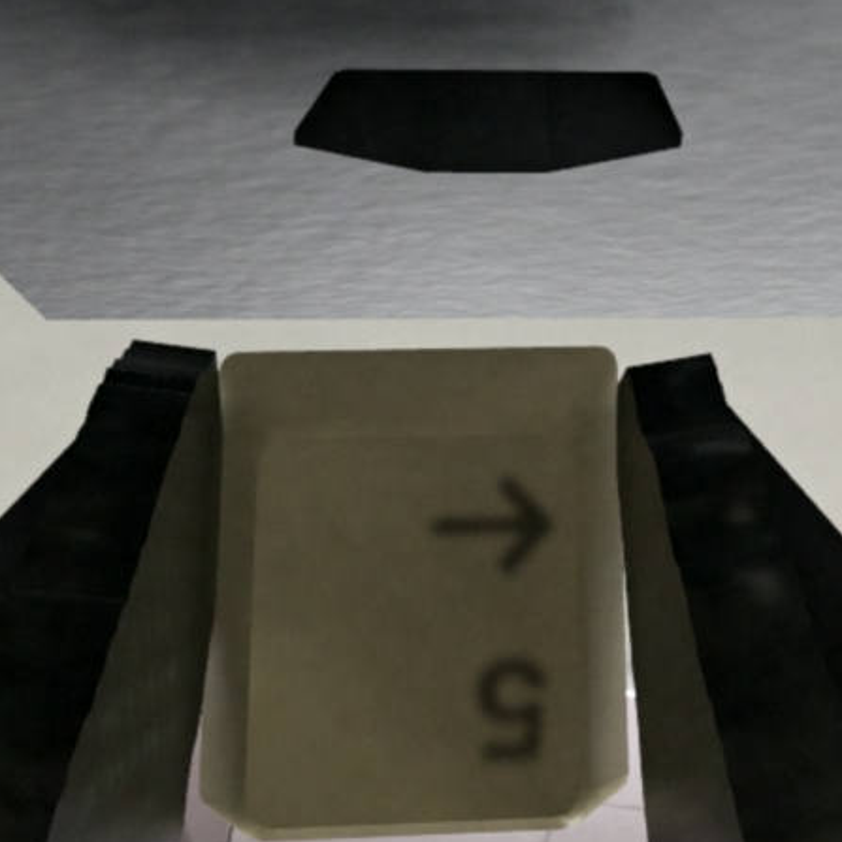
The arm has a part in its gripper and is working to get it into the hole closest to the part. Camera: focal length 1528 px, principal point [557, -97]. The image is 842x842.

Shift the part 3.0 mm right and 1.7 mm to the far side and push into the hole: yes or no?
No. Tilt the part's tail end 9 deg to the near side, pivoting on its leading end. Then make that move, and guide it straight in.
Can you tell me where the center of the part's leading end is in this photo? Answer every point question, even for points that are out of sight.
[419, 346]
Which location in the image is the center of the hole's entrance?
[491, 126]
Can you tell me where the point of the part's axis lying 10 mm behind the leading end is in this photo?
[417, 608]
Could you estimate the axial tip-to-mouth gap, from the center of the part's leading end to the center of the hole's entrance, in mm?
10.2
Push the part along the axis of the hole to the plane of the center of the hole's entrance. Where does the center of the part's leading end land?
[425, 113]
